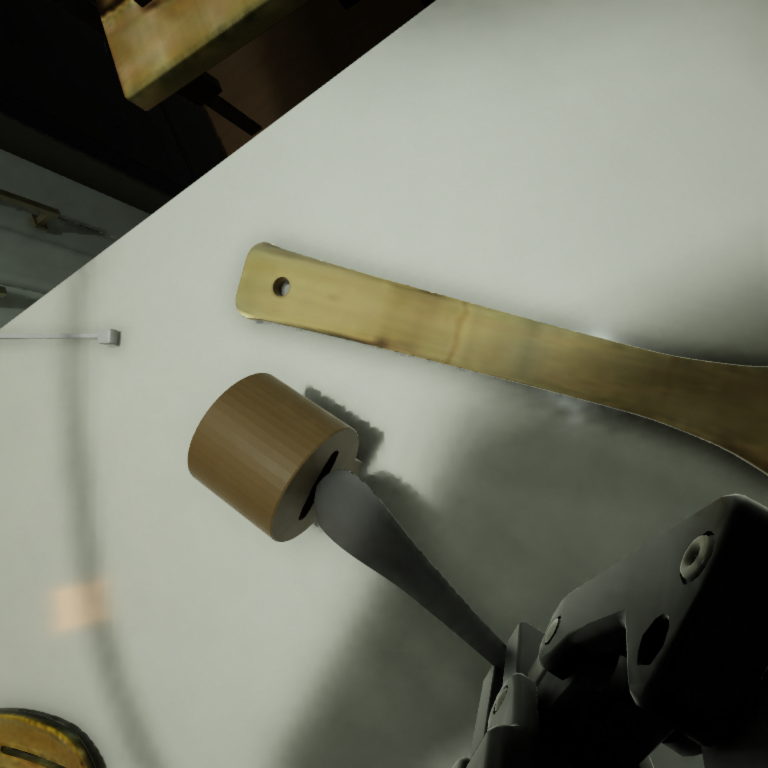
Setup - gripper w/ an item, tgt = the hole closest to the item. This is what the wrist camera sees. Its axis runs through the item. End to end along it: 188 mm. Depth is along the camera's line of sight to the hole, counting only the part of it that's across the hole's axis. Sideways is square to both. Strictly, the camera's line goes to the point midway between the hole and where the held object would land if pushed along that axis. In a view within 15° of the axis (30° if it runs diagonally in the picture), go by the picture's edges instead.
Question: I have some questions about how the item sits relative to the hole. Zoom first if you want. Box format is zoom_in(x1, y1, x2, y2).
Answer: zoom_in(220, 330, 550, 660)
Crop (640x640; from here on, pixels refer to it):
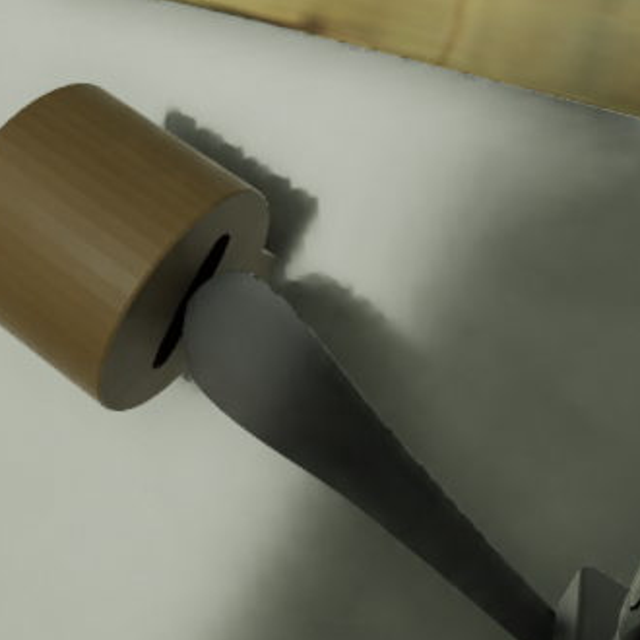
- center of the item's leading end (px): (192, 301)
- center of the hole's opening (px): (190, 302)
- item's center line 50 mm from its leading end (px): (394, 486)
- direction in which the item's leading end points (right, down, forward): [-0.65, -0.44, 0.62]
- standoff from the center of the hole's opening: 0.3 mm
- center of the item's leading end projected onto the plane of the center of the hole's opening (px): (191, 300)

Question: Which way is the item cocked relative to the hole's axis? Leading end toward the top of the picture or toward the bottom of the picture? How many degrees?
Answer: up, 5°

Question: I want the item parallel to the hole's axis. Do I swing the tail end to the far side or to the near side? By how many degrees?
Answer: far side, 17°

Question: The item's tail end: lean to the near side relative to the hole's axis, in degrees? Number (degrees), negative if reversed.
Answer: 17

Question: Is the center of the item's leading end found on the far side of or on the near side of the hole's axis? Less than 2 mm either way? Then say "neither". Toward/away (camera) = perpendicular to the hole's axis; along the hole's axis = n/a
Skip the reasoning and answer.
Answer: neither
